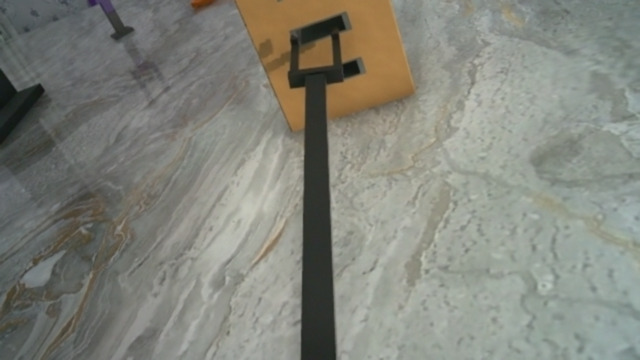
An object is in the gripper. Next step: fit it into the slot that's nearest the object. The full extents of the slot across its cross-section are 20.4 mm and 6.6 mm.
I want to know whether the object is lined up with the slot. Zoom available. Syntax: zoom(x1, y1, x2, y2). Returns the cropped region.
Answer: zoom(220, 0, 400, 180)
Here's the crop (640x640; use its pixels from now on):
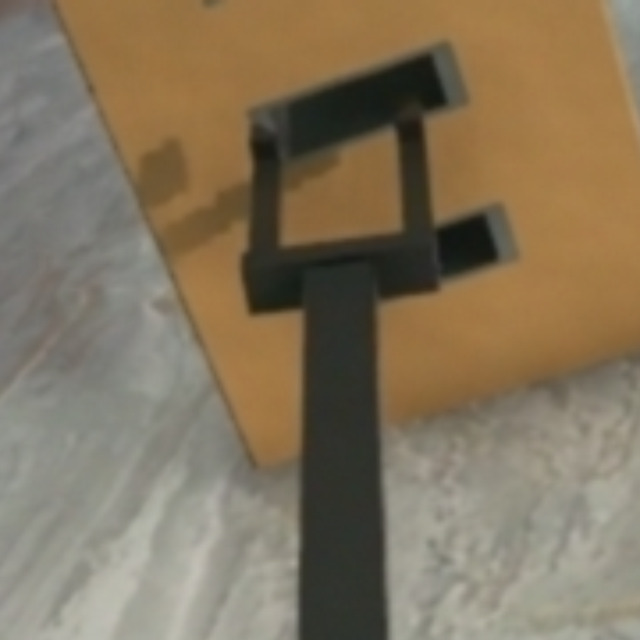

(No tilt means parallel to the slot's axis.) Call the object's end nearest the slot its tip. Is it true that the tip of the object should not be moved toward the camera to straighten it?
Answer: Yes

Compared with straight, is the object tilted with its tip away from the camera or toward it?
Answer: It's tilted with its tip toward the camera.

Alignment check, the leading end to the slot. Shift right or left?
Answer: Right

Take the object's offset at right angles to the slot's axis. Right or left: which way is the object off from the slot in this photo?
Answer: It's off to the left.

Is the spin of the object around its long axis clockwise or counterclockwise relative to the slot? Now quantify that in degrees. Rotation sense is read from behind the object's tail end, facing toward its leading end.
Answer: Clockwise, 12°

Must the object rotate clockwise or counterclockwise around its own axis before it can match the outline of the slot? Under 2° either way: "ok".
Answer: Counterclockwise

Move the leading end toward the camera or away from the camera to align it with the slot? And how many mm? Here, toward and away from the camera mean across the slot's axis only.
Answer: Away, 0.1 mm

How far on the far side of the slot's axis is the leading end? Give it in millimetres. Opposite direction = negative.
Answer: -0.1

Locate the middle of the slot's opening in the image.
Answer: (357, 107)

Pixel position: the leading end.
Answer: (338, 135)

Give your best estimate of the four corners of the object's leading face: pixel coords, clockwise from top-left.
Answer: (249, 122), (421, 100), (427, 147), (257, 169)

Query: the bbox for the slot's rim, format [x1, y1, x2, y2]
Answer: [267, 52, 448, 160]

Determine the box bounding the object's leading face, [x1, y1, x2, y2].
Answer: [249, 100, 427, 169]

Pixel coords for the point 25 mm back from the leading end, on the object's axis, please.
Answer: (340, 238)

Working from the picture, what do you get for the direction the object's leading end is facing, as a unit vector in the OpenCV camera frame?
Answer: [-0.01, -0.63, 0.78]

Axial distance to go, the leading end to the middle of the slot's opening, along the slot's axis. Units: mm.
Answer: 9.5 mm

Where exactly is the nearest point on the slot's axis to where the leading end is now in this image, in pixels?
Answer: (358, 135)

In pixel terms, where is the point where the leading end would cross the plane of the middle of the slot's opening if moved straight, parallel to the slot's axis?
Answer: (338, 106)
